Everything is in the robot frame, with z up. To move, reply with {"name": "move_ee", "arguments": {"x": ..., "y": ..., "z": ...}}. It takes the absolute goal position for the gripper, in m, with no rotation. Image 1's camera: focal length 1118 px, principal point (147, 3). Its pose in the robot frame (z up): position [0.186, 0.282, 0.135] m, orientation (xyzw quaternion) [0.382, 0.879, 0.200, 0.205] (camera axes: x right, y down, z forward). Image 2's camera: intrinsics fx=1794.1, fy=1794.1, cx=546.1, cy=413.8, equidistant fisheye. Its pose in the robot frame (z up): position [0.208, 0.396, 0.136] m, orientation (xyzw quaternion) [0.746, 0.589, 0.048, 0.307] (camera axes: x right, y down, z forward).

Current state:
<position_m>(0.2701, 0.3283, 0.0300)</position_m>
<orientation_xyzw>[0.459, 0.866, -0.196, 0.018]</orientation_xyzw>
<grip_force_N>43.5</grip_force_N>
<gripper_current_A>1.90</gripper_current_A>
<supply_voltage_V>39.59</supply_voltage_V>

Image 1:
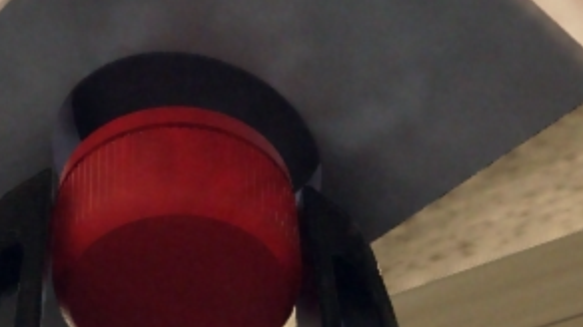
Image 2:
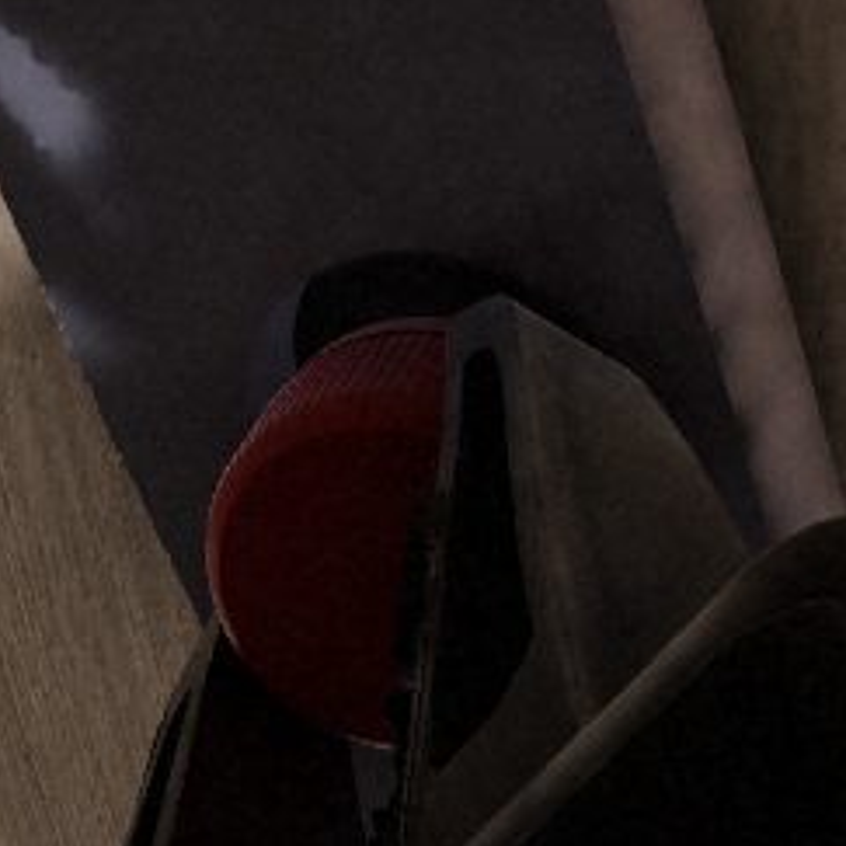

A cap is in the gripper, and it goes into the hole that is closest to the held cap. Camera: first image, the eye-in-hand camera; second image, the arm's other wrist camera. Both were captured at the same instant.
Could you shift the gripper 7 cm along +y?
{"name": "move_ee", "arguments": {"x": 0.2701, "y": 0.3983, "z": 0.0300}}

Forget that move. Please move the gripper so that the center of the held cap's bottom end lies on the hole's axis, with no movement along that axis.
{"name": "move_ee", "arguments": {"x": 0.2686, "y": 0.3273, "z": 0.0300}}
